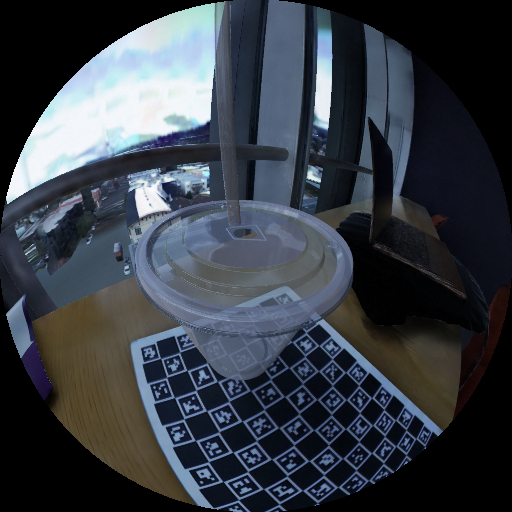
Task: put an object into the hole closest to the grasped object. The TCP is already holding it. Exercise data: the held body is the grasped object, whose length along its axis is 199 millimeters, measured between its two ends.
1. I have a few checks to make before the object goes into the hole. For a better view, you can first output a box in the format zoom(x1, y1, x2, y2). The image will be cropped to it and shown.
zoom(190, 150, 300, 260)
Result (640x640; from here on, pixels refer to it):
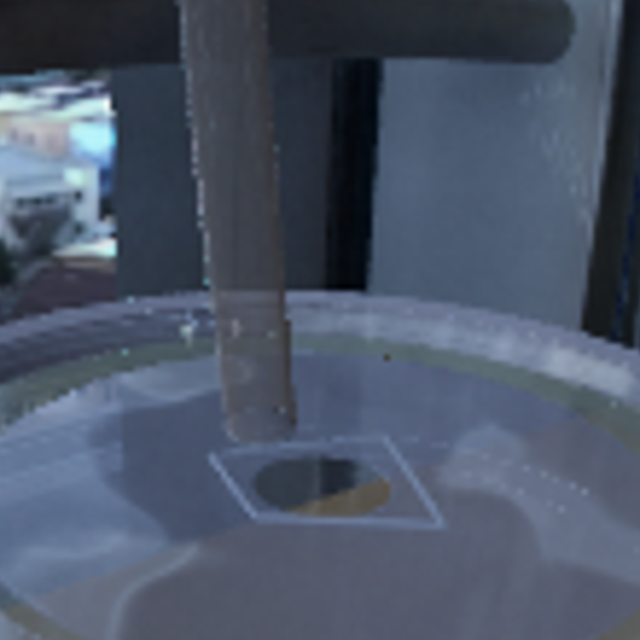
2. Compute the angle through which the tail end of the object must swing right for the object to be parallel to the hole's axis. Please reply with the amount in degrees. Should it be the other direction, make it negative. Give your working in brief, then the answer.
Lower end at [261, 426]
30 mm back along its center line: [227, 71]
If it were straight, that would be at [268, 61]
The difference has a component of 36.8 px left
At about 13.95 px/mm, that's 36.8 / 13.95 = 2.6 mm
Its tail end leans asin(2.6 / 30) = 5° that way, so its lower end points right
Final answer: 5
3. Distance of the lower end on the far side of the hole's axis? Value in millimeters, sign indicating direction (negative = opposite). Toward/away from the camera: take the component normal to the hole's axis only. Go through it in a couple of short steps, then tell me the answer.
Lower end at [261, 426], hole at [341, 475]
Gap along the axis ≈ 1.7 mm
Pushed straight in, it lands at [261, 445]
Its miss has a component of 29.3 px away from the camera
Scale that way ≈ 5.24 px/mm
Offset = 29.3 / 5.24 = 5.6 mm
Final answer: 5.6
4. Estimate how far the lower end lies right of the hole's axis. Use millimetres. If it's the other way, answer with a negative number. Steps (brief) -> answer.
Lower end at [261, 426], hole at [341, 475]
Gap along the axis ≈ 1.7 mm
Pushed straight in, it lands at [261, 445]
Its miss has a component of 80.3 px left
Scale that way ≈ 12.22 px/mm
Offset = 80.3 / 12.22 = 6.6 mm
Final answer: -6.6
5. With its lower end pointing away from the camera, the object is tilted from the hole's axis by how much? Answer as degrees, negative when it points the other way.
8
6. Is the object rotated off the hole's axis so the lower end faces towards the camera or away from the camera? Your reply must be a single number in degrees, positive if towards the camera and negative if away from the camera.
-8
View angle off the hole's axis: 64°
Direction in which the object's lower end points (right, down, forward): [0.02, 0.73, 0.68]
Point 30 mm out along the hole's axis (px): [359, 92]
